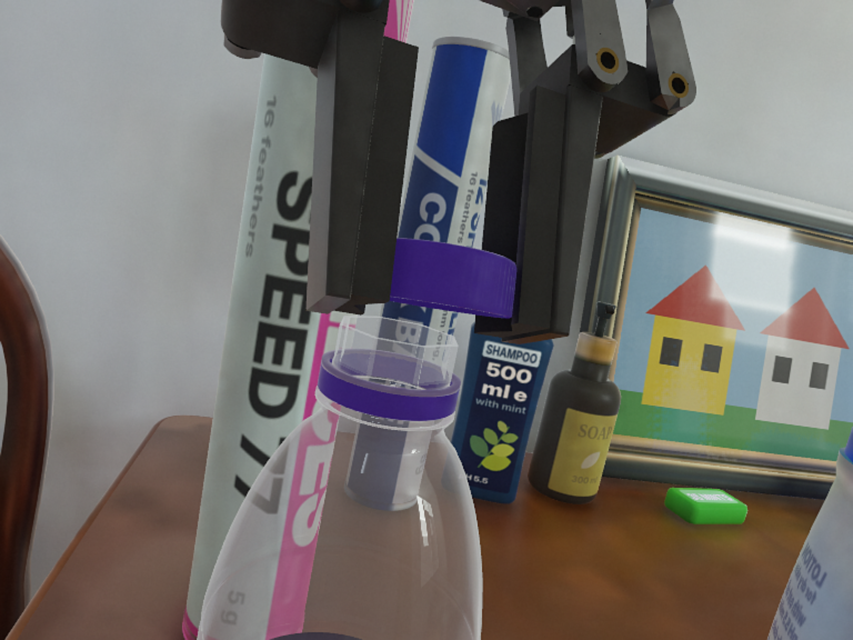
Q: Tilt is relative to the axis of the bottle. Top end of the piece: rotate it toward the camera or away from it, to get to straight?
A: Toward
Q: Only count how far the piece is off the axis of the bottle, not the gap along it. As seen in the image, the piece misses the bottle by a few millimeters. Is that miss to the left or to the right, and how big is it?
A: To the right, 6.9 mm
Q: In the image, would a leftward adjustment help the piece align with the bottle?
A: Yes
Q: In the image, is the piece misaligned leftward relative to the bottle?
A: No
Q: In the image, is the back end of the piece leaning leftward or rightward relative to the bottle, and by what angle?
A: Leftward, 2°
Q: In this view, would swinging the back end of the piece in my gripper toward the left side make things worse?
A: Yes
